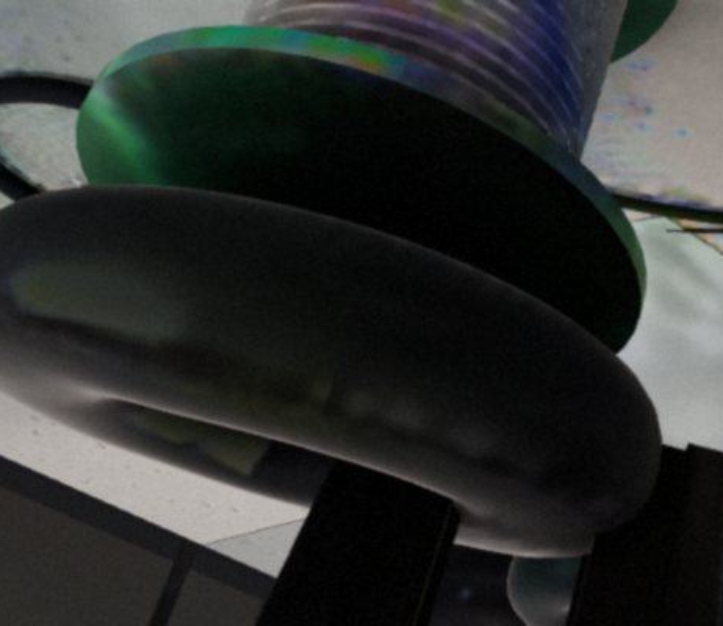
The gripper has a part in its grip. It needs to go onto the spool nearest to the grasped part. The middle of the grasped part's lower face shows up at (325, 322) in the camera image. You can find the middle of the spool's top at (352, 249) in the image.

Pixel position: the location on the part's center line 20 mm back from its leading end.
(278, 477)

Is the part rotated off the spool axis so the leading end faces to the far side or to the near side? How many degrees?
near side, 10.8°

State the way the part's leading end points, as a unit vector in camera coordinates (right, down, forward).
[0.26, -0.93, 0.25]

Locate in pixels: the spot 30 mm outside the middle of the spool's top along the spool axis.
(269, 464)

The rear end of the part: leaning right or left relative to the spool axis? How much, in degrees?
right, 4.0°

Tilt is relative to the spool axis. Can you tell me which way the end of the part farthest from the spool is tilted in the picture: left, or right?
Right

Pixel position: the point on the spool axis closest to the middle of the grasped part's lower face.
(327, 313)

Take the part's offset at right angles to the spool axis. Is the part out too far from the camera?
Yes

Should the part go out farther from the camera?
No

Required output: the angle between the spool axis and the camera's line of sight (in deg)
62.6°

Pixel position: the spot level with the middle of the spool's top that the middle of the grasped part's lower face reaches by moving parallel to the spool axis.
(349, 259)

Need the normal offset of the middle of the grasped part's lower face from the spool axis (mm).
2.9 mm
